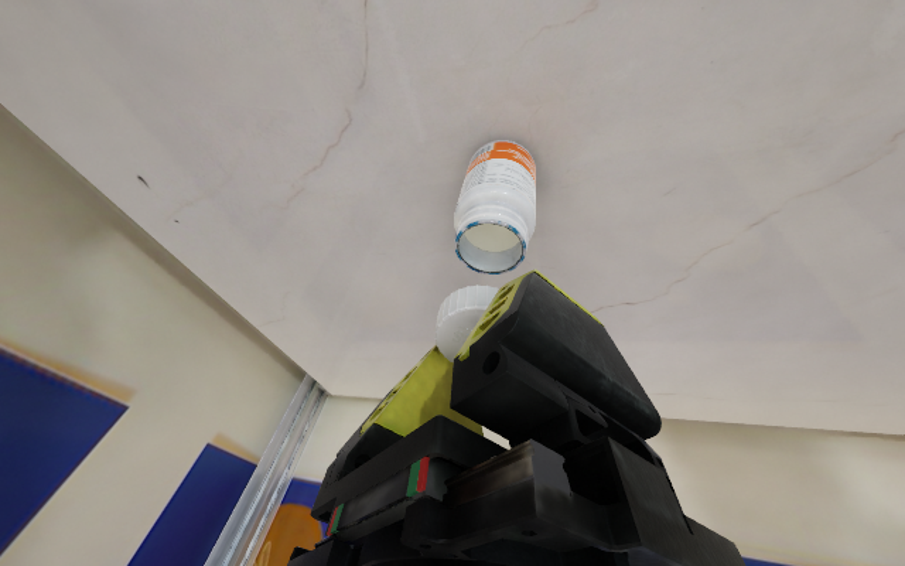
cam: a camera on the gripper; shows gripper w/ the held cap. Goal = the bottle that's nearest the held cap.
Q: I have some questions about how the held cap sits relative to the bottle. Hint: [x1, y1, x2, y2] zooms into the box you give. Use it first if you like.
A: [370, 170, 560, 360]
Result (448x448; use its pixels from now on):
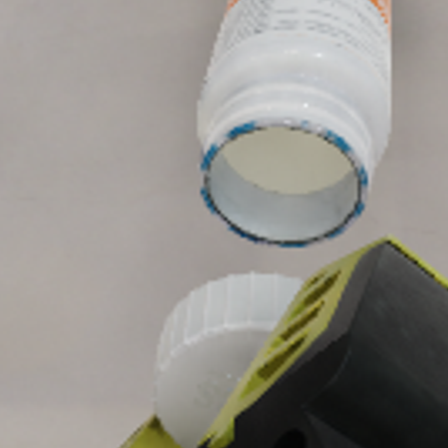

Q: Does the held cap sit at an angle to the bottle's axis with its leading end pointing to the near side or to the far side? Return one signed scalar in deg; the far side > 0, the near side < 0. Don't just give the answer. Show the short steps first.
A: Leading end at (260, 353)
10 mm back along its center line: (259, 387)
If it were straight, that would be at (254, 393)
The difference has a component of 5.6 px to the near side
At about 2.82 px/mm, that's 5.6 / 2.82 = 2.0 mm
Its tail end leans asin(2.0 / 10) = 12° that way, so its leading end points to the far side
Answer: 12

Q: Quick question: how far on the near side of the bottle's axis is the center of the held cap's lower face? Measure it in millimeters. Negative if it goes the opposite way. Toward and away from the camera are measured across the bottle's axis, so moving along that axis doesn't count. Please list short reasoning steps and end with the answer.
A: Leading end at (260, 353), bottle at (281, 189)
Gap along the axis ≈ 26.9 mm
Pushed straight on, it lands at (275, 259)
Its miss has a component of 69.5 px to the far side
Scale that way ≈ 3.26 px/mm
Offset = 69.5 / 3.26 = 21.3 mm
Answer: -21.3

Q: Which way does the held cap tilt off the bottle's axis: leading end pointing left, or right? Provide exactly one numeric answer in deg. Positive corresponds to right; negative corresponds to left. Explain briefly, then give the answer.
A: Leading end at (260, 353)
10 mm back along its center line: (259, 387)
If it were straight, that would be at (254, 393)
The difference has a component of 3.7 px right
At about 5.1 px/mm, that's 3.7 / 5.1 = 0.7 mm
Its tail end leans asin(0.7 / 10) = 4° that way, so its leading end points left
Answer: -4

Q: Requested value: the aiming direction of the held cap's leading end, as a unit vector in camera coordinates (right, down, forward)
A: [0.10, -0.59, 0.80]

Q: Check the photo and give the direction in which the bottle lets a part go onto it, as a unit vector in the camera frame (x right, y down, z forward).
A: [0.18, -0.73, 0.66]
